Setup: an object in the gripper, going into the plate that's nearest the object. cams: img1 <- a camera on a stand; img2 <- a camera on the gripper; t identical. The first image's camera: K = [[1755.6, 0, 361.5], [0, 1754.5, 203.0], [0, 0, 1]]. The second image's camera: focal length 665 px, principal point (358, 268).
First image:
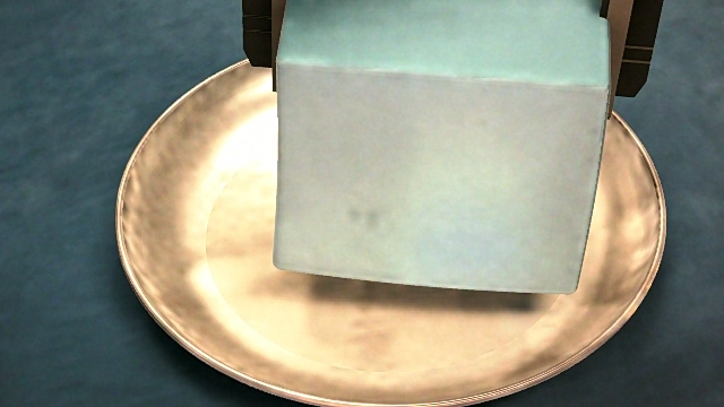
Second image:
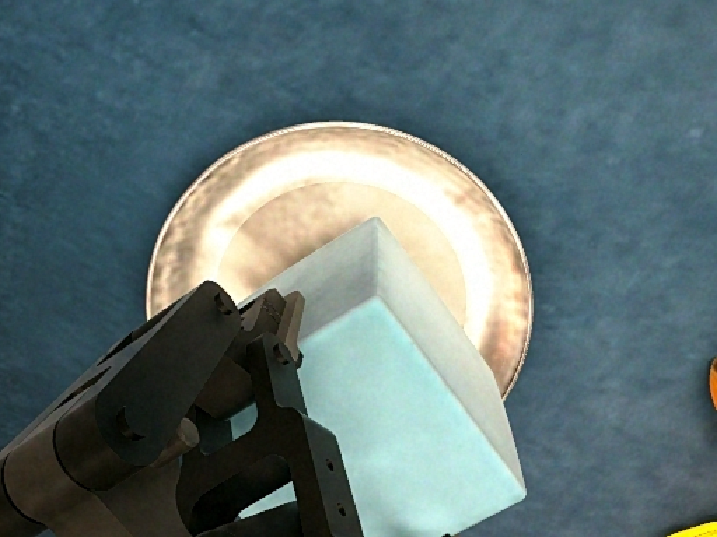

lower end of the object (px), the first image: (428, 185)
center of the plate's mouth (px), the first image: (389, 198)
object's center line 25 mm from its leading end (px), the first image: (434, 111)
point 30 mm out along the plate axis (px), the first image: (390, 106)
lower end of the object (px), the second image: (353, 345)
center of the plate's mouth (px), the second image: (338, 318)
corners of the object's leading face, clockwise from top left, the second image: (212, 317), (377, 209), (492, 372), (333, 462)
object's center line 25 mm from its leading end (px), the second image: (349, 381)
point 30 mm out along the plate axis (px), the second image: (333, 354)
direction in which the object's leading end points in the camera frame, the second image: [0.04, -0.35, 0.94]
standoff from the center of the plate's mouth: 5 mm
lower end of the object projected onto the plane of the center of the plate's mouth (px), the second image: (353, 339)
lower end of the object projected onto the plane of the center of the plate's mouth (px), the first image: (428, 200)
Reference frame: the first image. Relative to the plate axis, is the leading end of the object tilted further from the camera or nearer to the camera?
further
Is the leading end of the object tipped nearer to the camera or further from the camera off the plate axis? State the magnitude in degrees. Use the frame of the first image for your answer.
3 degrees further
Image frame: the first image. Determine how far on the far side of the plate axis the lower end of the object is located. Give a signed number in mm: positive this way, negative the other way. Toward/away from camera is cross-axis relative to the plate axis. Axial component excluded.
0
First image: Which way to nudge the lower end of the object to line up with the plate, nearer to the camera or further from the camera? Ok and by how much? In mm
0 mm
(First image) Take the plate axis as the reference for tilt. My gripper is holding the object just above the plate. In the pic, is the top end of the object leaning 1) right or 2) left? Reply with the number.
1
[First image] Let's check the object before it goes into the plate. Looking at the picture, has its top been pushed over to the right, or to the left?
Right
